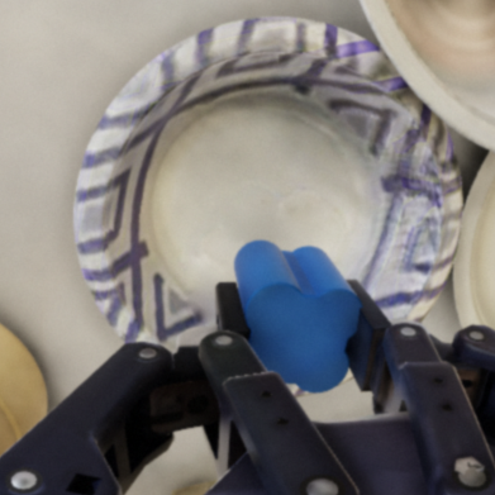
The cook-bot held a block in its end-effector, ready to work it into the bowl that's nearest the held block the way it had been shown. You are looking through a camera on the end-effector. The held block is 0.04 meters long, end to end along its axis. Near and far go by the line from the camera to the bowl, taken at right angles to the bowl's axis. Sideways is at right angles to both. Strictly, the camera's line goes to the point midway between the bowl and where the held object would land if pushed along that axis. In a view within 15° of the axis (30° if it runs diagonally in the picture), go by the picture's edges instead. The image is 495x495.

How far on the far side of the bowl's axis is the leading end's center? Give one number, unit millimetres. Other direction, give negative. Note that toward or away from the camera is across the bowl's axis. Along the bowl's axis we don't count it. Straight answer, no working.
19
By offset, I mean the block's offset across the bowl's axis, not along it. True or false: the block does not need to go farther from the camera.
True
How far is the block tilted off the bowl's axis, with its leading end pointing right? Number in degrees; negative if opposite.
-1
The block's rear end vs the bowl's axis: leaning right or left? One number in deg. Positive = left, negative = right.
-1
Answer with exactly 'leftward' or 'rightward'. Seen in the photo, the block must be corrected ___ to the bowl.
rightward
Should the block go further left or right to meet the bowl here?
right
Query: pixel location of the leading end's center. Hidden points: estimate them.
[278, 289]
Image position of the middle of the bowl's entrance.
[281, 232]
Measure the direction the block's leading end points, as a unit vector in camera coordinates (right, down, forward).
[0.02, -0.22, 0.98]
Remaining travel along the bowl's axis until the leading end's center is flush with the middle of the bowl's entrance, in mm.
2 mm
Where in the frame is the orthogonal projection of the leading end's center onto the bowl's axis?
[282, 233]
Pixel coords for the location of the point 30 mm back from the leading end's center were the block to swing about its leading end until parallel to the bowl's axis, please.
[292, 326]
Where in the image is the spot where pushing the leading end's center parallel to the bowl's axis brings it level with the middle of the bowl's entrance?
[278, 287]
